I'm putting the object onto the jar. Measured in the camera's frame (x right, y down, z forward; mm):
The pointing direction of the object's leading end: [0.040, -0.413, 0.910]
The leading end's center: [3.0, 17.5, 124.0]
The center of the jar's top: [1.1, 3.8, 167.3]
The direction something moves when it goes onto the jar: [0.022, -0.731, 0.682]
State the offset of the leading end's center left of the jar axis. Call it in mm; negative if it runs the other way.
-2.8

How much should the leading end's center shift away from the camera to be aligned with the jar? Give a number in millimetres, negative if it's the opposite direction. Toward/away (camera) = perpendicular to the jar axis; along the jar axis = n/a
+22.4

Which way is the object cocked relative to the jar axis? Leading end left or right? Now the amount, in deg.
1° right

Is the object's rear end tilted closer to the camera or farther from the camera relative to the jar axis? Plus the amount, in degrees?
23° closer
